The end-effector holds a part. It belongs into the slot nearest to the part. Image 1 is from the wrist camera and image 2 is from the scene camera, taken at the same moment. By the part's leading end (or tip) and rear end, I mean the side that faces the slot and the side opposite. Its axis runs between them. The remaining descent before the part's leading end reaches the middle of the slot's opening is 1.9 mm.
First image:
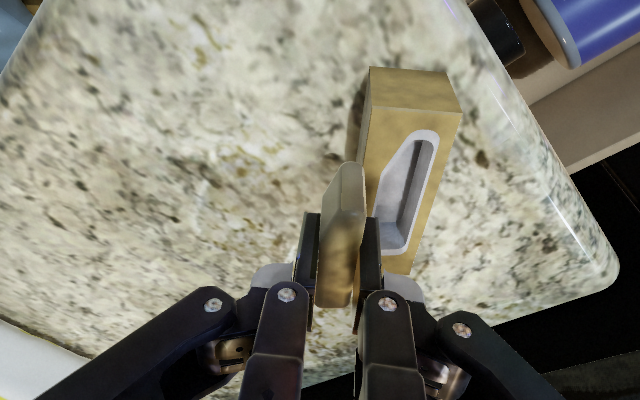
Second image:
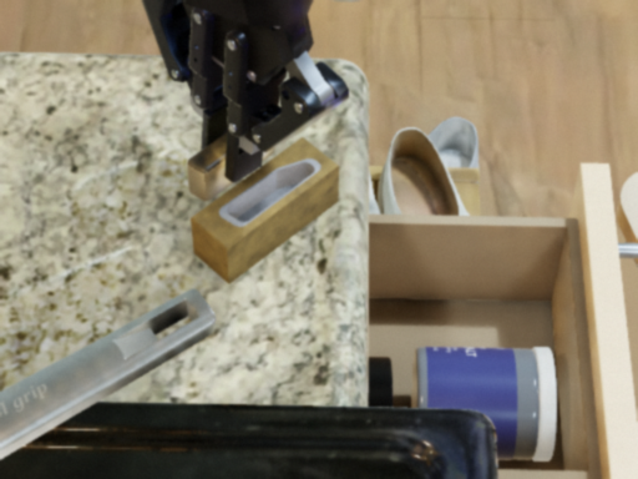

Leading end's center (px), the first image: (337, 214)
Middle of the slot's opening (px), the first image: (397, 201)
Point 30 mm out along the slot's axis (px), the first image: (404, 262)
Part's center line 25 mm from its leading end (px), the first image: (335, 264)
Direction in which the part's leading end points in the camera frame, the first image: [0.07, -0.66, 0.74]
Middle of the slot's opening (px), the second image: (270, 189)
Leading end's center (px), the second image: (232, 171)
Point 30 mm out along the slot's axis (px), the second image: (269, 153)
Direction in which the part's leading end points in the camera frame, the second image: [0.00, 0.59, 0.80]
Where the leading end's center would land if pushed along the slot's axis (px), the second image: (232, 173)
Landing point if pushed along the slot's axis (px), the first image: (337, 211)

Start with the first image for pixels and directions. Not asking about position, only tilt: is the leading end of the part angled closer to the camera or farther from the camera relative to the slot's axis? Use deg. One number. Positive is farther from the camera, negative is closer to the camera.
-1

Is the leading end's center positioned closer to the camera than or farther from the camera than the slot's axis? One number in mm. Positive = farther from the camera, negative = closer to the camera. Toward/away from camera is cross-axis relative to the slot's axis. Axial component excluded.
4

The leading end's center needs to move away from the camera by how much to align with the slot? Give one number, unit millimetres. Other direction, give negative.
-4

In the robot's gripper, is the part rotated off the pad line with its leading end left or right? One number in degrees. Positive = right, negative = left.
-1
